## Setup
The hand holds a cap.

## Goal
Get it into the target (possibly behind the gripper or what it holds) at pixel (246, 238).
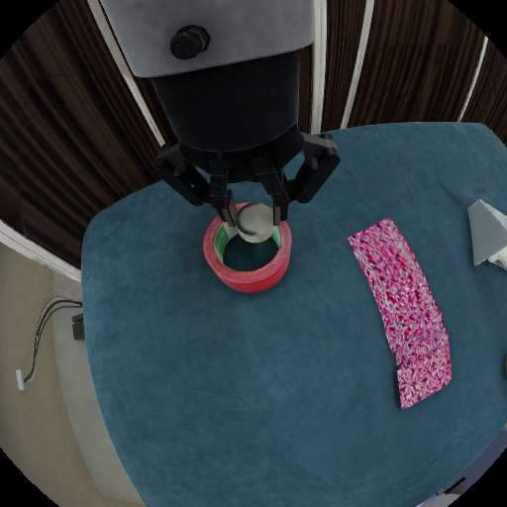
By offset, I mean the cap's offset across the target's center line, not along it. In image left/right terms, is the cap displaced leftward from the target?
No

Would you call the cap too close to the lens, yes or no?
No

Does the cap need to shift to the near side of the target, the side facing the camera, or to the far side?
near
